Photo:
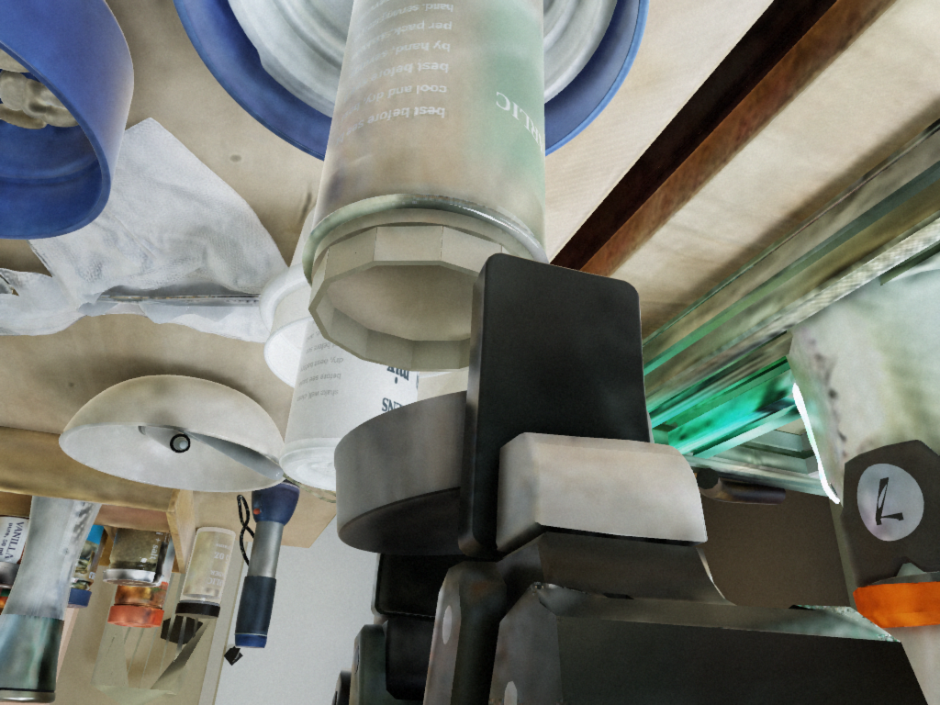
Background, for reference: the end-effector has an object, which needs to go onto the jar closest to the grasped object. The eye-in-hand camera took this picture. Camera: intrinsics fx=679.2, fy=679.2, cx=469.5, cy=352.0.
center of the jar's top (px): (423, 324)
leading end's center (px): (492, 446)
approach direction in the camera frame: [0.04, -0.89, 0.46]
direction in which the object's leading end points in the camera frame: [-0.11, -0.89, 0.43]
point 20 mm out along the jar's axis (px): (415, 419)
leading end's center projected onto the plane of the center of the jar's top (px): (496, 295)

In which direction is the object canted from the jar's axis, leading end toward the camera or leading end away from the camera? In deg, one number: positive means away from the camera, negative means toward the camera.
-1

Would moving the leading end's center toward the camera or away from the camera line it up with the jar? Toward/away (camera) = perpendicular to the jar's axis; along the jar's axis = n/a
away

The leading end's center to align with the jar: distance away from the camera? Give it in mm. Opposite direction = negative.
12

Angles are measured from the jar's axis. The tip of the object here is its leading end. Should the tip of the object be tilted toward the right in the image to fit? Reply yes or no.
yes

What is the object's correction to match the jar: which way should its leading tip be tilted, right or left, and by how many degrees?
Right, 9 degrees
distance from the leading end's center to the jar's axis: 18 mm
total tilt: 9 degrees
